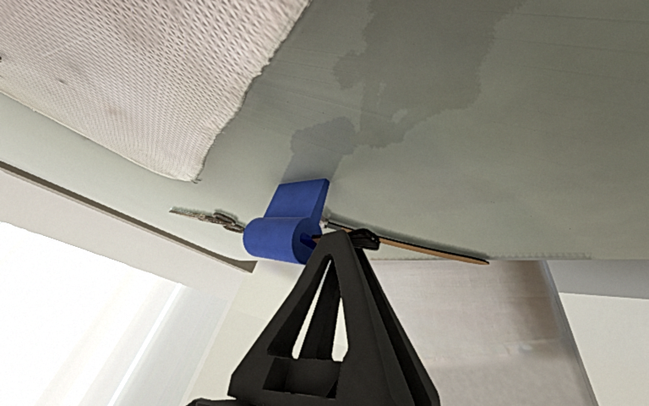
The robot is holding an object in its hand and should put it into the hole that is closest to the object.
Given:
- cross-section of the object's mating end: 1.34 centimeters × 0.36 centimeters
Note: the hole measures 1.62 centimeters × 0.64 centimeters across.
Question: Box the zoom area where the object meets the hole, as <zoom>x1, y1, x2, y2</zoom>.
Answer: <zoom>290, 170, 410, 290</zoom>
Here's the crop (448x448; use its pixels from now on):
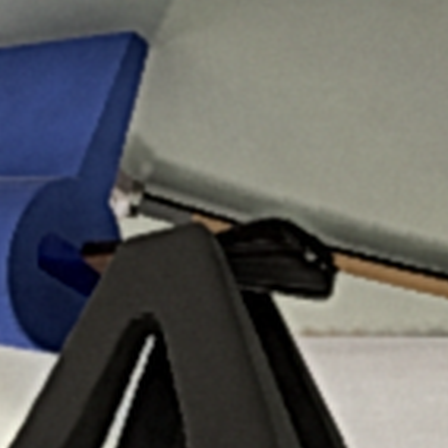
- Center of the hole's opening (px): (70, 265)
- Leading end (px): (99, 265)
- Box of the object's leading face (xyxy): [76, 240, 120, 289]
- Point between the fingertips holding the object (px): (192, 252)
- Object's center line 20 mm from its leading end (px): (200, 263)
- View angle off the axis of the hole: 48 deg
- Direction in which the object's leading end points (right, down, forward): [-0.79, 0.12, 0.60]
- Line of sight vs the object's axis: 50 deg
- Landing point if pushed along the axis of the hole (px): (89, 265)
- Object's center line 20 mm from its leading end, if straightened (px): (200, 274)

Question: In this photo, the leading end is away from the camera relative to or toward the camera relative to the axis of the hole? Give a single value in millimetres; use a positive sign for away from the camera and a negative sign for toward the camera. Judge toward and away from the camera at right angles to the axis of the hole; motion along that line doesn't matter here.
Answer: 4.9

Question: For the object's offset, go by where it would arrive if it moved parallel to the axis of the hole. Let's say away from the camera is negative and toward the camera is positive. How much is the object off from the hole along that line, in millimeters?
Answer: -4.9 mm

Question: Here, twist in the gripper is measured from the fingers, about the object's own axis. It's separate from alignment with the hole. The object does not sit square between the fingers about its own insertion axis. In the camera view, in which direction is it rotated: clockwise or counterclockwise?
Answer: Clockwise

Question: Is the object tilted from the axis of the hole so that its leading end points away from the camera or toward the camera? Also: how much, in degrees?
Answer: 0 deg

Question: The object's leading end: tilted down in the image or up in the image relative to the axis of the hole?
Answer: Down

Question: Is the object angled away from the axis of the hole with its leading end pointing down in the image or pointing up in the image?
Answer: Down

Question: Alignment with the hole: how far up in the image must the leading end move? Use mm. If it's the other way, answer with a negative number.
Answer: -0.3
